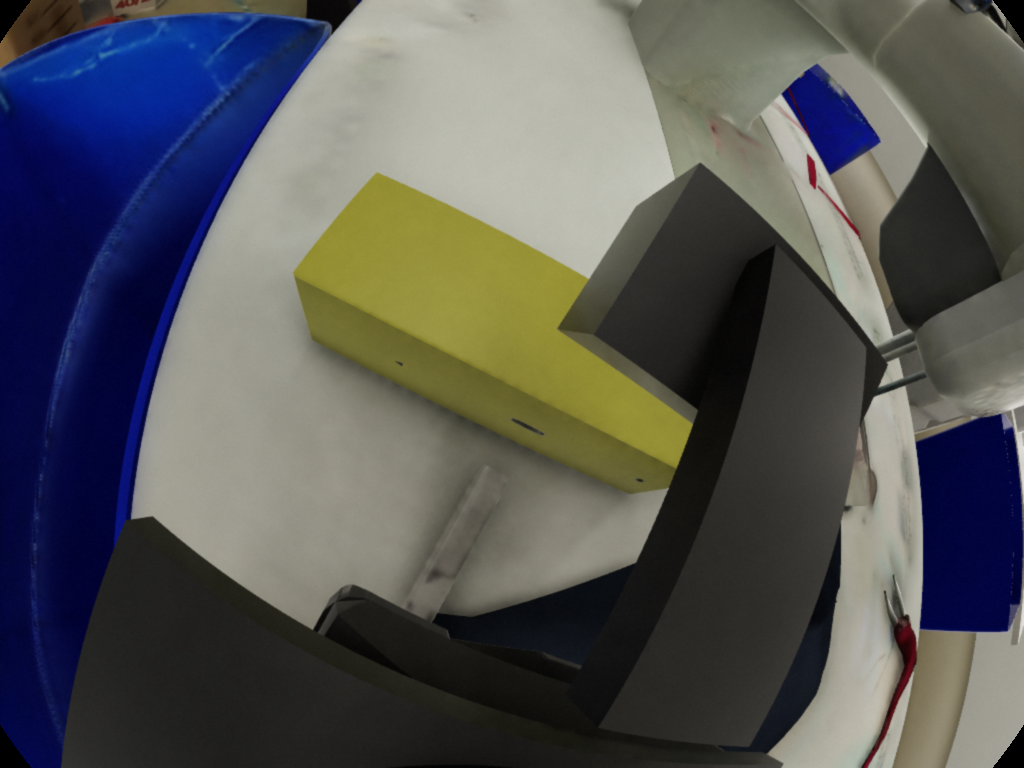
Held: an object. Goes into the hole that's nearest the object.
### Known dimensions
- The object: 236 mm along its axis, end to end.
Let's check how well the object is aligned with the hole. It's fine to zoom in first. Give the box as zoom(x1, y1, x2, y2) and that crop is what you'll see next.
zoom(440, 380, 660, 600)
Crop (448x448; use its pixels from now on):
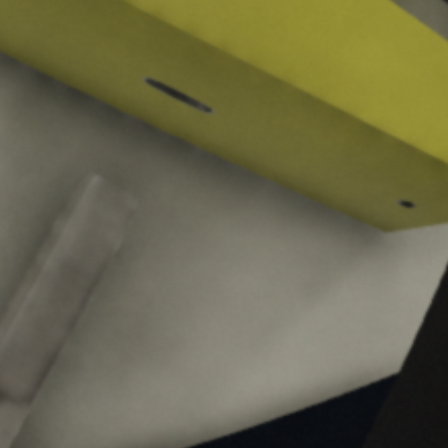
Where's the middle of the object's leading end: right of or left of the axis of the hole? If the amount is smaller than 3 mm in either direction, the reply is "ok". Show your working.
Leading end at (113,185), hole at (178,95)
Gap along the axis ≈ 18.2 mm
Pushed straight in, it lands at (151,90)
Its miss has a component of 26.8 px left
Scale that way ≈ 5.77 px/mm
Offset = 26.8 / 5.77 = 4.6 mm
Answer: Left
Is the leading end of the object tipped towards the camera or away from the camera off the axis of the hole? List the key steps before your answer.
If it were straight, the object would be seen about 78° from end-on
It's seen about 81° from end-on
Its tail end leans 81 - 78 = 3° away from the camera, so its leading end points towards the camera
Answer: Towards
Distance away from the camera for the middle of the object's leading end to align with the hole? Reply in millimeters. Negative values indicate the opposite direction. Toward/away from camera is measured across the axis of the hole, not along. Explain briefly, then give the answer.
Leading end at (113,185), hole at (178,95)
Gap along the axis ≈ 18.2 mm
Pushed straight in, it lands at (151,90)
Its miss has a component of 5.0 px away from the camera
Scale that way ≈ 1.88 px/mm
Offset = 5.0 / 1.88 = 2.7 mm
Answer: -2.7
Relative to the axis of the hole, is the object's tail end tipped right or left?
Left
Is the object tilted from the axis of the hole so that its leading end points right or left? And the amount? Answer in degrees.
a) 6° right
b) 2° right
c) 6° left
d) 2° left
a
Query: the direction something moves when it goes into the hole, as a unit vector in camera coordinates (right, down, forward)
[0.36, -0.84, 0.40]
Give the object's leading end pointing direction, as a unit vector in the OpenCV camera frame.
[0.46, -0.82, 0.35]
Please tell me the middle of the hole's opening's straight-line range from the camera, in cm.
14.9 cm
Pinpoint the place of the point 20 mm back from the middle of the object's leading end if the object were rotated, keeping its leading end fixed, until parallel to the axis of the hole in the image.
(68,294)
